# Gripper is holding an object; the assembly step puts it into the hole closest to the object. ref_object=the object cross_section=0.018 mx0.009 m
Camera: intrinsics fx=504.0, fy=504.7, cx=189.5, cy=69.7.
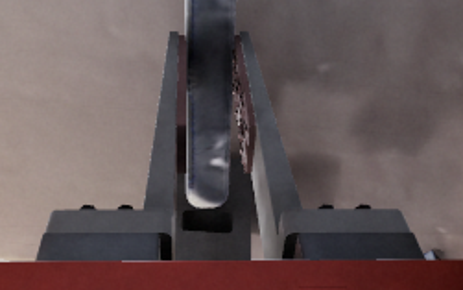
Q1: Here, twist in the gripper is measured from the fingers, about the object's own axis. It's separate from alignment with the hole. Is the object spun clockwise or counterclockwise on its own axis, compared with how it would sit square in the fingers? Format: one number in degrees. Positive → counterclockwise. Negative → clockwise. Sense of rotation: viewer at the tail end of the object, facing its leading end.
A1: +1
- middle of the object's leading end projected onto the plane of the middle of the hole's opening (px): [206, 207]
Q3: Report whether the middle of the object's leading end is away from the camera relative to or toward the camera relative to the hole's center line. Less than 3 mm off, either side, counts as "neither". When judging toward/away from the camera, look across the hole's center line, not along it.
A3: away
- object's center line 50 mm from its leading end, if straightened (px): [206, 100]
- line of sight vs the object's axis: 51°
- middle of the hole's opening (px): [207, 221]
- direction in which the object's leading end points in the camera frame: [0.00, 0.91, 0.41]
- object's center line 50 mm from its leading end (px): [208, 100]
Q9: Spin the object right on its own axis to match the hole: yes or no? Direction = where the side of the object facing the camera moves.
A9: no
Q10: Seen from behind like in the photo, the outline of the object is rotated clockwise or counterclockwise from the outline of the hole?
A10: counterclockwise
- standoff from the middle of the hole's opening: 2.6 mm
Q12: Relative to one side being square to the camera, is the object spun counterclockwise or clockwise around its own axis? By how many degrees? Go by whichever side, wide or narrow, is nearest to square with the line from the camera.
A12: counterclockwise, 4°
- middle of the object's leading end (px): [206, 203]
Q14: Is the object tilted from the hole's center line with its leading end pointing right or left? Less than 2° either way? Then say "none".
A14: none
